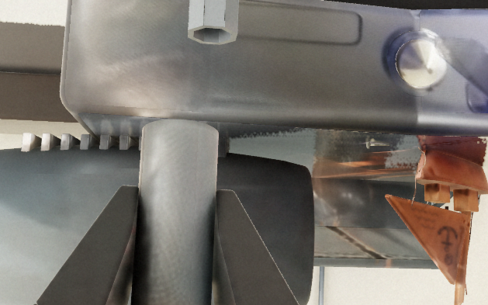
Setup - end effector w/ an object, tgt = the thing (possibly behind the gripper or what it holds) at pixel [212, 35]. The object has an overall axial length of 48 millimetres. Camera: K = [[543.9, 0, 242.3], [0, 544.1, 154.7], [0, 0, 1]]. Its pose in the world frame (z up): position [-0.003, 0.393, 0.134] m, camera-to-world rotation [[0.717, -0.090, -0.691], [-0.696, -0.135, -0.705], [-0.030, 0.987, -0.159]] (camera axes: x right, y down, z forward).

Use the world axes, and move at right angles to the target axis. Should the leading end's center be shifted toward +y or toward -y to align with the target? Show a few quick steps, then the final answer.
Move to the right ≈ 6.5 mm, along [0.65, -0.76, 0.00]
Move further from the camera ≈ 7.4 mm, along [-0.76, -0.65, 0.00]
y: 6.5 × -0.76 + 7.4 × -0.65 = -9.8 mm
=> -y
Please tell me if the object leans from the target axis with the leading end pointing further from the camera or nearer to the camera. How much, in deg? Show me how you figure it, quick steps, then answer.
If it were straight, the object would be seen about 79° from end-on
It's seen about 71° from end-on
Its tail end leans 79 - 71 = 8° nearer to the camera, so its leading end points further from the camera
=> further, 8°
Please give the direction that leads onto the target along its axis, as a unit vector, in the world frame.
[0.00, 0.00, -1.00]
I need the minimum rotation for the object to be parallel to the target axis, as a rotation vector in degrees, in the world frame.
[5, -6, 0]
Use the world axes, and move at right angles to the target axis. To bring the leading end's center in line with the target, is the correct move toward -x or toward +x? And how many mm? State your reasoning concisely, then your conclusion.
Move to the right ≈ 6.5 mm, along [0.65, -0.76, 0.00]
Move further from the camera ≈ 7.4 mm, along [-0.76, -0.65, 0.00]
x: 6.5 × 0.65 + 7.4 × -0.76 = -1.4 mm
=> -x, 1.4 mm
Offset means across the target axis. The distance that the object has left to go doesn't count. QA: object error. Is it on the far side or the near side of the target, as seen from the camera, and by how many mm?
Near side, 7.4 mm
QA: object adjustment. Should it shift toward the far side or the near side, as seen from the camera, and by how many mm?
Far side, 7.4 mm
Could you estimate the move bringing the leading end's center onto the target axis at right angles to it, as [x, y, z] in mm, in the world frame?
[-1.4, -9.7, 0.0]
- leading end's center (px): (180, 132)
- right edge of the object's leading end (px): (218, 134)
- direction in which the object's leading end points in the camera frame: [0.02, -0.96, 0.29]
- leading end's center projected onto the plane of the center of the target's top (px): (186, 22)
